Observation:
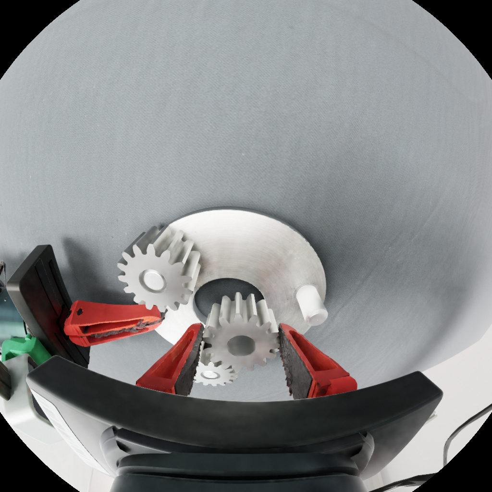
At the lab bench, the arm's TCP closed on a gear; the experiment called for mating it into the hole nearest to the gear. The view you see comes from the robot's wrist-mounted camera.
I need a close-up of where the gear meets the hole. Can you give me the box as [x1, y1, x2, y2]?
[170, 230, 330, 390]
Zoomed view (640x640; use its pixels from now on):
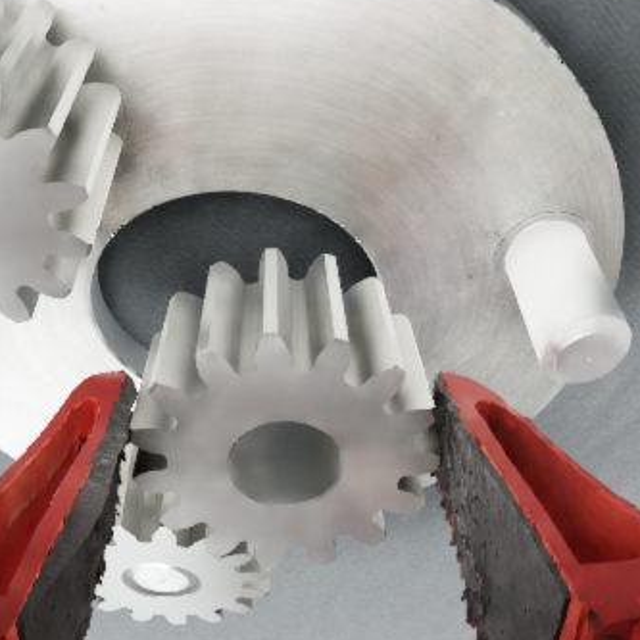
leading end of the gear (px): x=283, y=365
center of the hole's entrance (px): x=235, y=311
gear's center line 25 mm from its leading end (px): x=285, y=463
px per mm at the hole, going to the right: 5.8
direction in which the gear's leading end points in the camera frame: [-0.03, -0.21, 0.98]
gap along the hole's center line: 13 mm
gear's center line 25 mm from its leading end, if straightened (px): x=286, y=492
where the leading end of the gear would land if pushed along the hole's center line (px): x=282, y=311
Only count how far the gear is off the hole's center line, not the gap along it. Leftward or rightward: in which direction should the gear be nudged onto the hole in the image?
Leftward
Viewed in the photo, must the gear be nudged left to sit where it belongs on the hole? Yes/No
Yes
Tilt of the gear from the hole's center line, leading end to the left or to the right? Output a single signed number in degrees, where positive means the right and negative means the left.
1
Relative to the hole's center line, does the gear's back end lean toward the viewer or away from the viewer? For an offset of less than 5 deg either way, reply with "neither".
toward
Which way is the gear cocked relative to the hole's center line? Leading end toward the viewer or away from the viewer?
away
